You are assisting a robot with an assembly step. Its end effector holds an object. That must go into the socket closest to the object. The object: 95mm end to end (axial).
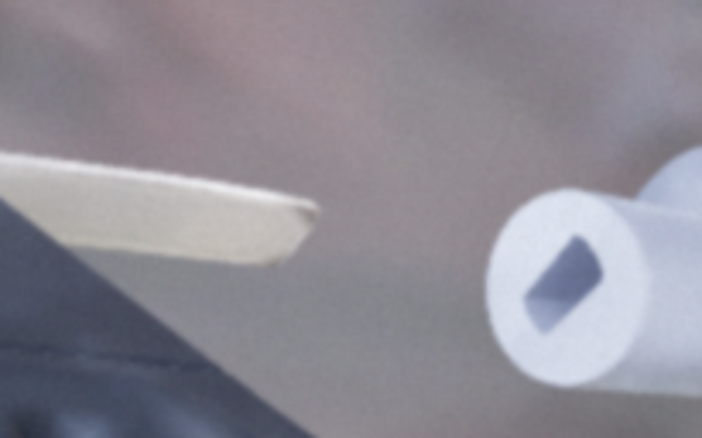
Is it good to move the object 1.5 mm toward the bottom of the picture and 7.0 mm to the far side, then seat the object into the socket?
Not yet. That move goes the wrong way. Shift the object 1.5 mm toward the bottom of the picture and 7.0 mm to the near side. Then push it straight in.
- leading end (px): (307, 232)
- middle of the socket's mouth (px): (562, 286)
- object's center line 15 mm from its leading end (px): (164, 216)
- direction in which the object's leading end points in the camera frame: [0.74, 0.18, 0.65]
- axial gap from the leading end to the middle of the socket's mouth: 24.5 mm
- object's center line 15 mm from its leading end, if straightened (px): (164, 212)
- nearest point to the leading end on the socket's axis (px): (368, 260)
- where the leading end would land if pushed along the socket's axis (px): (500, 260)
